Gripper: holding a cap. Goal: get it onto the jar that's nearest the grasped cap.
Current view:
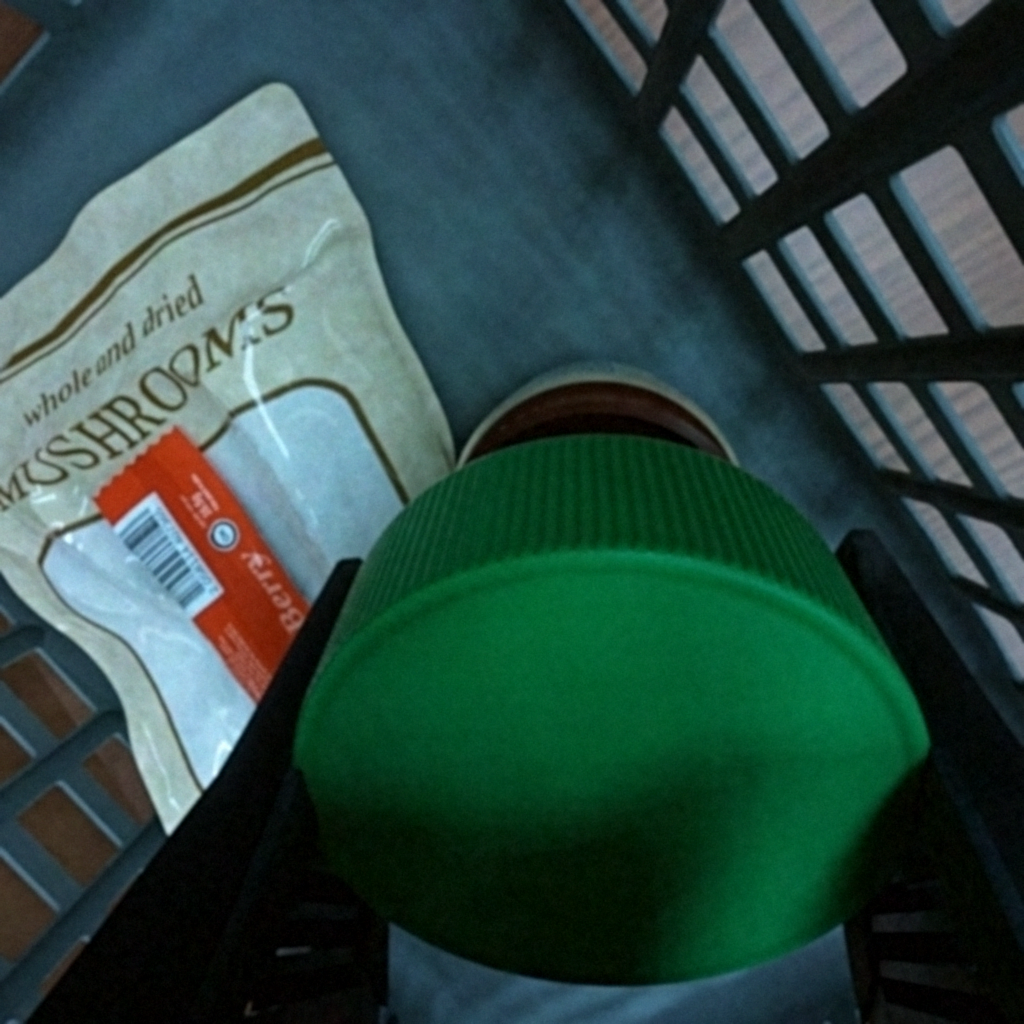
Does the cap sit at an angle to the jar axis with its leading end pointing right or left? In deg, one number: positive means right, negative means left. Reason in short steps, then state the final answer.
Leading end at (591, 663)
20 mm back along its center line: (597, 782)
If it were straight, that would be at (592, 746)
The difference has a component of 4.4 px right
At about 9.15 px/mm, that's 4.4 / 9.15 = 0.5 mm
Its tail end leans asin(0.5 / 20) = 1° that way, so its leading end points left
=> -1
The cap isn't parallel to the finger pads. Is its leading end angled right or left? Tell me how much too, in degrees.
Left, 1°
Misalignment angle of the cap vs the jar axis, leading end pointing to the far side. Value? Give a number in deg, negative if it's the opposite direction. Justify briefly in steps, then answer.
Leading end at (591, 663)
20 mm back along its center line: (597, 782)
If it were straight, that would be at (592, 746)
The difference has a component of 39.3 px to the far side
At about 8.0 px/mm, that's 39.3 / 8.0 = 4.9 mm
Its tail end leans asin(4.9 / 20) = 14° that way, so its leading end points to the near side
=> -14
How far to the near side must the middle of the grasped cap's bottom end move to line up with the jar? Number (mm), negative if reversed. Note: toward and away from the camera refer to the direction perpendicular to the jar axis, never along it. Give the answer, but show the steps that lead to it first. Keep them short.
Leading end at (591, 663), jar at (594, 569)
Gap along the axis ≈ 27.4 mm
Pushed straight on, it lands at (591, 591)
Its miss has a component of 22.3 px to the far side
Scale that way ≈ 5.41 px/mm
Offset = 22.3 / 5.41 = 4.1 mm
=> 4.1
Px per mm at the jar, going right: 5.8
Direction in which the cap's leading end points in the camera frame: [0.07, -0.47, 0.88]
